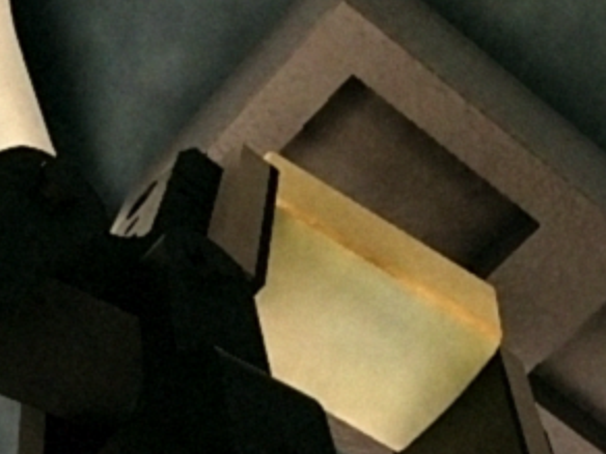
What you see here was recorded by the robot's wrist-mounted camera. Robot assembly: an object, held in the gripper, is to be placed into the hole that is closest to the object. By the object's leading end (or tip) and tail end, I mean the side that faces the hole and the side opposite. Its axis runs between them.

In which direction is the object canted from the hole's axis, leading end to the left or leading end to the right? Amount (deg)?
0°

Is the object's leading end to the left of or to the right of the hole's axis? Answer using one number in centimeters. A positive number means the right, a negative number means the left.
-0.86

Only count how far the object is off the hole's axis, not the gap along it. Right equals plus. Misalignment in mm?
-8.6 mm

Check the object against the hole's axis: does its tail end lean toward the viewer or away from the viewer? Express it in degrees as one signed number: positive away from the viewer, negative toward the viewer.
-1

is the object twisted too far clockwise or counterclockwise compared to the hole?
counterclockwise

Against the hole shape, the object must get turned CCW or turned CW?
CW

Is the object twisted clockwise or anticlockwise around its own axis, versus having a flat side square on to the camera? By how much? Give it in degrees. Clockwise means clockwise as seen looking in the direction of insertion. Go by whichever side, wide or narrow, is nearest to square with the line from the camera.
29° clockwise

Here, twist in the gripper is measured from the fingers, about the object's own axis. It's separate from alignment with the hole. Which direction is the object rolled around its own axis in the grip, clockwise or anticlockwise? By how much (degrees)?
7° anticlockwise
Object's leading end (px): [340, 273]
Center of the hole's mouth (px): [395, 205]
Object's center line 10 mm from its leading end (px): [336, 309]
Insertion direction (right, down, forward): [0.02, -0.32, 0.95]
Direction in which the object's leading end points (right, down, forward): [0.02, -0.30, 0.95]

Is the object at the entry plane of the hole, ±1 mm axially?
No
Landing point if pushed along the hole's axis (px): [346, 202]
